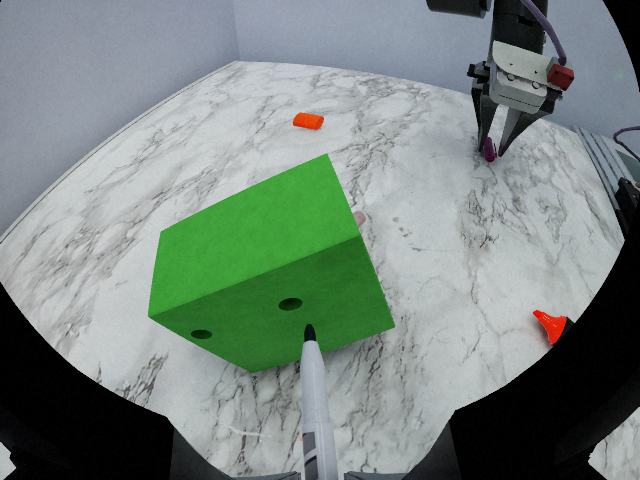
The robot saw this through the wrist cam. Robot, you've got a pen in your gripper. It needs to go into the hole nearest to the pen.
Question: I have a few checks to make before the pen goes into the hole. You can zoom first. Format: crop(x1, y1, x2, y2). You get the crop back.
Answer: crop(240, 270, 370, 400)
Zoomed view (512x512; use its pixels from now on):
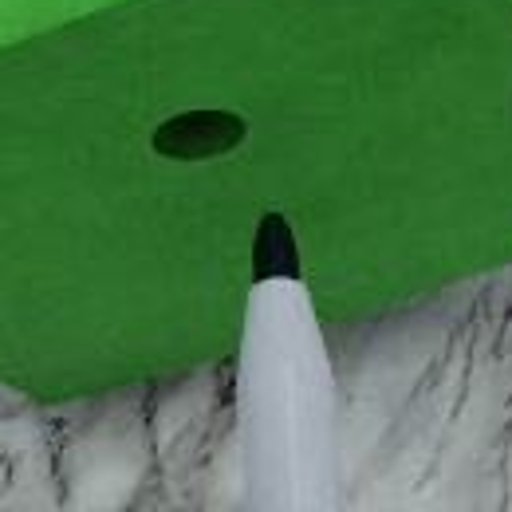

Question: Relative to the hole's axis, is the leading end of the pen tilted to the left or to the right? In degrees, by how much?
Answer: Right, 7°

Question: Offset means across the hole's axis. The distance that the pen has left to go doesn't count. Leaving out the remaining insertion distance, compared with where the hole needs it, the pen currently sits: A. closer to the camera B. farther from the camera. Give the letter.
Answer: B

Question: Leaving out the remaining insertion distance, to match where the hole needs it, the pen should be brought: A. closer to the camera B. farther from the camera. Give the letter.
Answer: A

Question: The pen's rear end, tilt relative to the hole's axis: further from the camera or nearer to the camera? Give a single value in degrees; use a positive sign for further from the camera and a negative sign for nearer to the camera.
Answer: -4

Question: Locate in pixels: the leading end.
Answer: (271, 212)

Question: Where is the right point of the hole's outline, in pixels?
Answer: (246, 126)

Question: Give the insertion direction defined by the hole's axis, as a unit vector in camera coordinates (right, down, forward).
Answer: [-0.20, -0.73, 0.65]

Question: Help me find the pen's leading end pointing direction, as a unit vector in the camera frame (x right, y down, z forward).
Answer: [-0.08, -0.69, 0.71]

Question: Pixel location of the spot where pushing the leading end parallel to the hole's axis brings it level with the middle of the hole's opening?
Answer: (255, 133)
